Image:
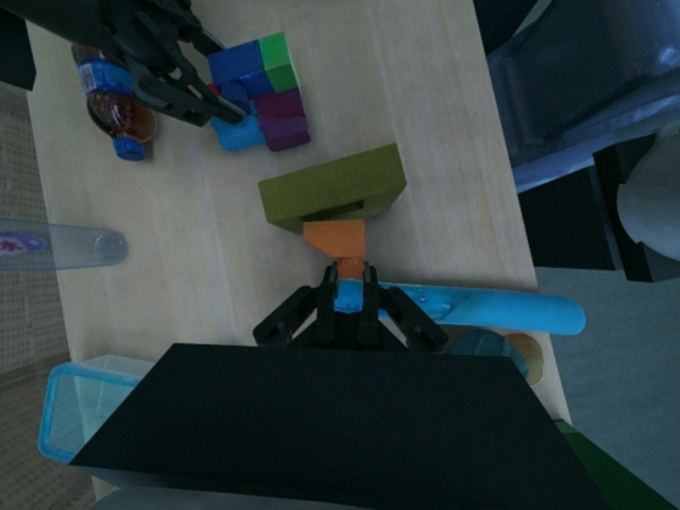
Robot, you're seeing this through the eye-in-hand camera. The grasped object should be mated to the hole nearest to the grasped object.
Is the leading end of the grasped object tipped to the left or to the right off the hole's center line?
Right
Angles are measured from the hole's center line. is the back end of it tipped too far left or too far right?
left
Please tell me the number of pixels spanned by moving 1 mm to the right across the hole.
1.0
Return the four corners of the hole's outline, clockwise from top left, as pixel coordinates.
(297, 217), (364, 199), (362, 208), (306, 223)
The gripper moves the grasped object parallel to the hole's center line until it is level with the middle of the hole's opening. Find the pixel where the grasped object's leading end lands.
(332, 215)
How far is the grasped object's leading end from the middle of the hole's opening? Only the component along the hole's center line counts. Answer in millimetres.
10.8 mm
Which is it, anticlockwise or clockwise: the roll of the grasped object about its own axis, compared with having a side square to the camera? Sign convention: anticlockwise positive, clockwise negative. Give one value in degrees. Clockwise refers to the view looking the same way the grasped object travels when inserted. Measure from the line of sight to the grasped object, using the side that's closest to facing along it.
5.7
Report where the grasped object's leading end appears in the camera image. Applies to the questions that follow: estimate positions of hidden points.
(334, 224)
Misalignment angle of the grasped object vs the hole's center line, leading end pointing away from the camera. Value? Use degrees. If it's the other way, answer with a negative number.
7.5
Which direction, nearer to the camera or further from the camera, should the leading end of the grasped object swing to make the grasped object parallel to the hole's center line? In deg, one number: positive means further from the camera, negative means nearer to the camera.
-7.5
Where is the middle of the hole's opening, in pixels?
(332, 212)
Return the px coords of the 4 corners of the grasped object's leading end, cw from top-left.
(303, 221), (363, 218), (363, 227), (310, 230)
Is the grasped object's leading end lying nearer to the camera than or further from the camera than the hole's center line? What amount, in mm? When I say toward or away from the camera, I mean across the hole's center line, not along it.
Unclear from this view: somewhere between 7.0 mm further and 26.0 mm further. A closer look or another angle would help.
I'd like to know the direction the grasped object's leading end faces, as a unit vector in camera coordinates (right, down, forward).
[-0.03, -0.99, 0.15]
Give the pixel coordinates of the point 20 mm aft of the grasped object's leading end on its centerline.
(335, 243)
